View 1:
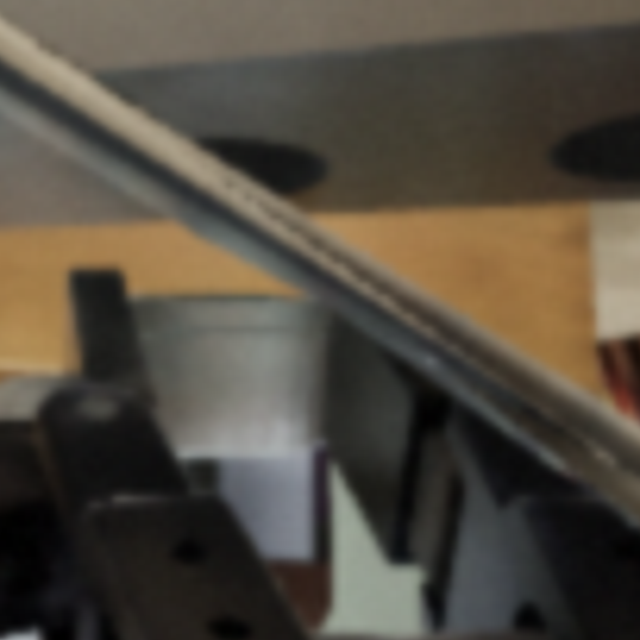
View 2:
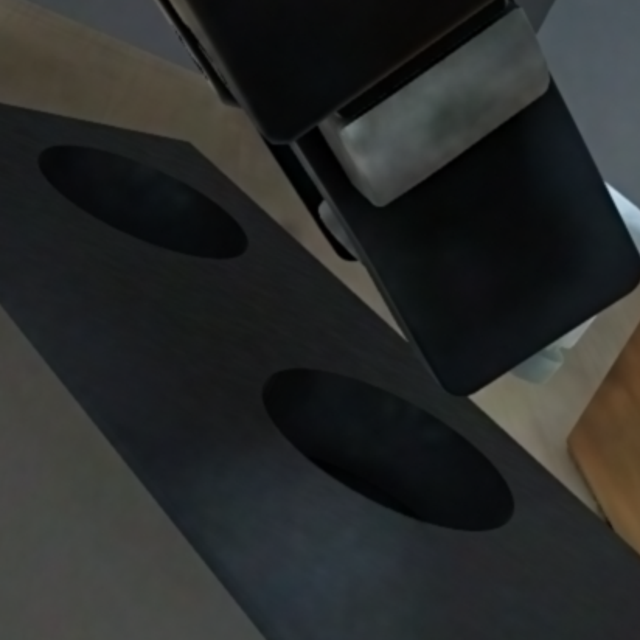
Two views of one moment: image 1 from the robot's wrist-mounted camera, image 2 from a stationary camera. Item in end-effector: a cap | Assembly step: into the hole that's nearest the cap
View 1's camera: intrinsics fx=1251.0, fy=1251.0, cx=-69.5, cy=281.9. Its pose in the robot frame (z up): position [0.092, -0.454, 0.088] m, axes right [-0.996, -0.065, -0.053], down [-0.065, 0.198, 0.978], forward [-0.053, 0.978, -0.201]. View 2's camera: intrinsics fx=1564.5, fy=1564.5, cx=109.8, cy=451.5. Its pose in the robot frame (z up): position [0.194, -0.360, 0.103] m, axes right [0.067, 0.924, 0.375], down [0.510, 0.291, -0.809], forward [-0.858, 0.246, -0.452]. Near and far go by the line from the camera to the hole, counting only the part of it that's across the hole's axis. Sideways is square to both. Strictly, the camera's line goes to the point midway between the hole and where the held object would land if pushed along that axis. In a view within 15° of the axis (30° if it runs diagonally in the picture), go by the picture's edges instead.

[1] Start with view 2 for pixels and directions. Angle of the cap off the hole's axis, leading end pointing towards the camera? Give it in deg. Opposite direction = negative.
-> 9

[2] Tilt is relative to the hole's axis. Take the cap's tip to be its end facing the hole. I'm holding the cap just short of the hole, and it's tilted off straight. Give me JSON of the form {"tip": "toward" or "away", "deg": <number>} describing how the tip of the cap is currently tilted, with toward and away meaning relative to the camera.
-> {"tip": "toward", "deg": 9}

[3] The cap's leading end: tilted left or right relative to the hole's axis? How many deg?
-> 10° left

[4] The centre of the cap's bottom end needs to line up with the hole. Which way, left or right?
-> right

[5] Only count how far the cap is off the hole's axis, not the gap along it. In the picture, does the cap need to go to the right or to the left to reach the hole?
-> It needs to go to the right.

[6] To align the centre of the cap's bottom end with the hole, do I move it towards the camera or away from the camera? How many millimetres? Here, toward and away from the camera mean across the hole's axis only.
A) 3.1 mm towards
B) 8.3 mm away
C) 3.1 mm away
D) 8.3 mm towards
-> C
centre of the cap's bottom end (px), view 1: [214, 297]
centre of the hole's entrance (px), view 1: [213, 173]
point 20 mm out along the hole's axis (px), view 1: [212, 314]
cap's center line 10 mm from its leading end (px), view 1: [213, 372]
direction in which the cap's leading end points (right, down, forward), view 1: [0.01, -1.00, -0.03]
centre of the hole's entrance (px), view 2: [388, 445]
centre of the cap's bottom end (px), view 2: [430, 294]
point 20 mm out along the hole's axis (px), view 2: [473, 293]
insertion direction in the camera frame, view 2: [-0.38, 0.81, 0.45]
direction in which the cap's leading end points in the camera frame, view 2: [-0.57, 0.75, 0.33]
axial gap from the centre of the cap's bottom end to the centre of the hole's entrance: 18.6 mm
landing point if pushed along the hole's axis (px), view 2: [352, 437]
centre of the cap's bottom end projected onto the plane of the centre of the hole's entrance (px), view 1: [215, 163]
